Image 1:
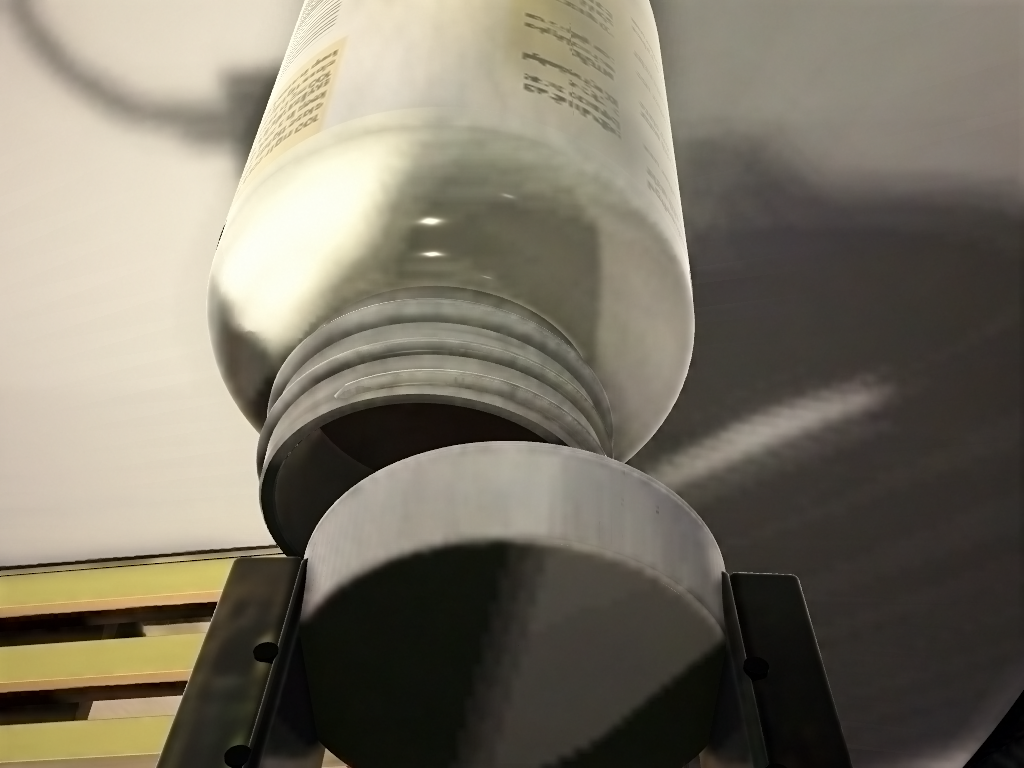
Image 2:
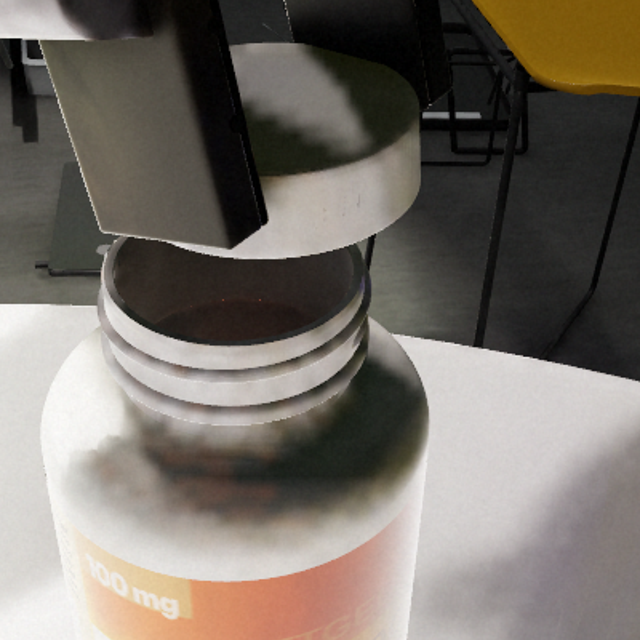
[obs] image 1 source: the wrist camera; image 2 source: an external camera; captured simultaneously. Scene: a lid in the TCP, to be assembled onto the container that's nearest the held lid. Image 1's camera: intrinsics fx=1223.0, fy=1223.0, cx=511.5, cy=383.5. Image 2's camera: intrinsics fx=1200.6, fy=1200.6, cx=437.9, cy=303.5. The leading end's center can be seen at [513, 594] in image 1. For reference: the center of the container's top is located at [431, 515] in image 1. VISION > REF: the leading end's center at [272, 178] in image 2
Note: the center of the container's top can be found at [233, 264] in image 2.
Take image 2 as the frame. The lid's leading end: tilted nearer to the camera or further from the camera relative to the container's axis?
nearer

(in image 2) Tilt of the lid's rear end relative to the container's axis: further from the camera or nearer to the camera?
further

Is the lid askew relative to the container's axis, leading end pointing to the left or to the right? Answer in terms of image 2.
right

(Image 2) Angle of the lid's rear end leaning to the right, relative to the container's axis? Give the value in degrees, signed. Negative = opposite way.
-2.8

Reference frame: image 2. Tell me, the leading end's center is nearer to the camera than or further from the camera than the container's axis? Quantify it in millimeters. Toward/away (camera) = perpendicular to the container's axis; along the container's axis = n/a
7 mm further

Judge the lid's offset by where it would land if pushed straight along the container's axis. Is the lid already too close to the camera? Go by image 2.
No
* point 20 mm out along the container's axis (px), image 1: [413, 688]
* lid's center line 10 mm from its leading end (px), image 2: [267, 111]
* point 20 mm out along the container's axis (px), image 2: [229, 134]
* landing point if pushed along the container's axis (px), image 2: [272, 236]
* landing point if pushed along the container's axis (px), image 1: [516, 518]

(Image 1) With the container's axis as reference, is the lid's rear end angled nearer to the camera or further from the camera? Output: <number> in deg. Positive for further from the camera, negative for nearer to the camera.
-3.8
